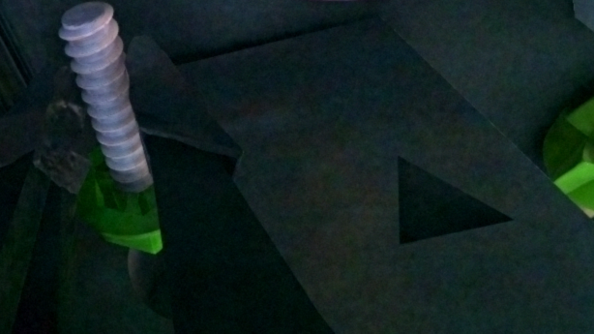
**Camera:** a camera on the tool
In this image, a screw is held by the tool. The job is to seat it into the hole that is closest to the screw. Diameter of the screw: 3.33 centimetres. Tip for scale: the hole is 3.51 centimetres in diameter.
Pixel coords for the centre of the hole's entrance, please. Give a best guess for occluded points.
(186, 257)
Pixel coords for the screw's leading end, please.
(146, 209)
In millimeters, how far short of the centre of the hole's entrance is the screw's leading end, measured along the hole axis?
26 mm
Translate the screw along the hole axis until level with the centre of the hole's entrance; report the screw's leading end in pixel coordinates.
(161, 257)
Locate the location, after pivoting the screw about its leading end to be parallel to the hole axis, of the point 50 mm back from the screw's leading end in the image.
(103, 69)
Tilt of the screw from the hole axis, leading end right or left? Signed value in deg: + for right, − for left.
1
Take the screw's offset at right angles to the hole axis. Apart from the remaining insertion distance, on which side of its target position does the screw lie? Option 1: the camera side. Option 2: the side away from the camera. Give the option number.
2
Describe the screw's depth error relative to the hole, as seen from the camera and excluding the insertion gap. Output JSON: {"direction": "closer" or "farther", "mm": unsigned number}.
{"direction": "farther", "mm": 2}
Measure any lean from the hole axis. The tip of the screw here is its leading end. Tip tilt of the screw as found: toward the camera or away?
As found, the tip is tilted 7° toward the camera.
